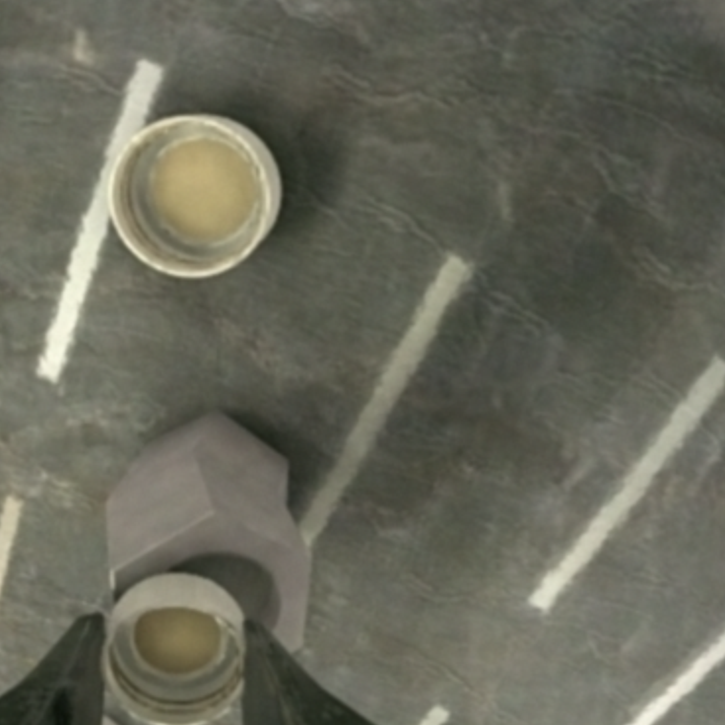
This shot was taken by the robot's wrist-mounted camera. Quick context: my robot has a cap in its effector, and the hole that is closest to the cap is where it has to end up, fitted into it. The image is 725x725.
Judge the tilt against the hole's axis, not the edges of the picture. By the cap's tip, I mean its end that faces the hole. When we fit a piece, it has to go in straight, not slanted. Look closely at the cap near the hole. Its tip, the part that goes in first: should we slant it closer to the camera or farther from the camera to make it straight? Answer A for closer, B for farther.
A
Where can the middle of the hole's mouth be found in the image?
(213, 612)
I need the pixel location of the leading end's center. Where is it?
(177, 633)
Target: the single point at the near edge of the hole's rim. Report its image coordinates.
(200, 553)
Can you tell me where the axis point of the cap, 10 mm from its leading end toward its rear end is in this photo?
(176, 657)
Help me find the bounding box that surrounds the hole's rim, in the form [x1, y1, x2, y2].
[143, 551, 281, 666]
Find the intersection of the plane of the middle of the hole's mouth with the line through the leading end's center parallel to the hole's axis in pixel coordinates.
(175, 621)
